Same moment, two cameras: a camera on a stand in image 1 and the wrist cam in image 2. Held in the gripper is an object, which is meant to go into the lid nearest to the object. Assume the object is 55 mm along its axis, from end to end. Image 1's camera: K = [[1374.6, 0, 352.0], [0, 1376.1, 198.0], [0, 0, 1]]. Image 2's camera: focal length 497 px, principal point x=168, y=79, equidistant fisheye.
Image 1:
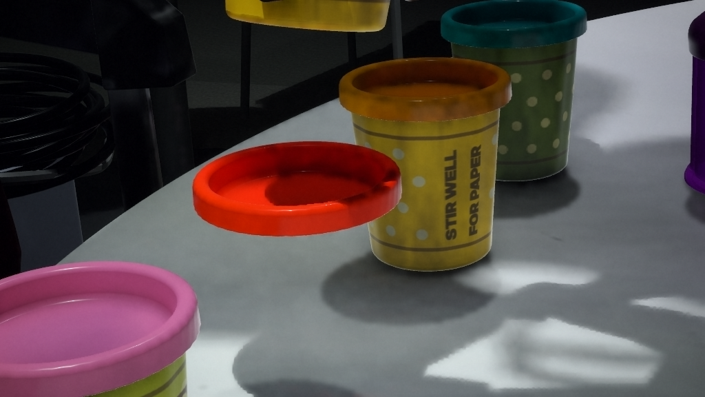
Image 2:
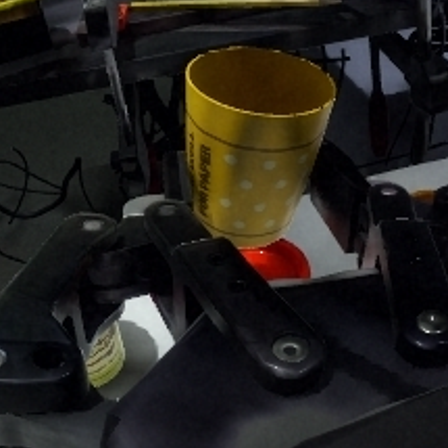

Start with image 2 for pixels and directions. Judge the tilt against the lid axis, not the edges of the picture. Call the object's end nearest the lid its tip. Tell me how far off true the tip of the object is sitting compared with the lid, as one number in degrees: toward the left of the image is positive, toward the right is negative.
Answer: 13°
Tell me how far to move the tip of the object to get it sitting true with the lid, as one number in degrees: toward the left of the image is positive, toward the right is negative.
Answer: -13°
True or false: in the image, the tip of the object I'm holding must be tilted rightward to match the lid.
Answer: True
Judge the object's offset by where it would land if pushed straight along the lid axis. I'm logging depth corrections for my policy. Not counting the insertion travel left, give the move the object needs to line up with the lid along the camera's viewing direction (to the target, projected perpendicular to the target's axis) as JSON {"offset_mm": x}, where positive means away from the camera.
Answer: {"offset_mm": 6.0}
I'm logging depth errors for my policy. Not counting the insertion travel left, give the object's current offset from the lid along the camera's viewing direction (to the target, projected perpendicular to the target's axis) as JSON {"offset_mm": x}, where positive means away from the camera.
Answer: {"offset_mm": -6.0}
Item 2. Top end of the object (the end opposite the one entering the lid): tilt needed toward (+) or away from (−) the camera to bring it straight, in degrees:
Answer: -3°
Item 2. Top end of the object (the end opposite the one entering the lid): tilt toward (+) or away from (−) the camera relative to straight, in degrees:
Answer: 3°
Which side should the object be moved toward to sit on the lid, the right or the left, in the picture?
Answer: right
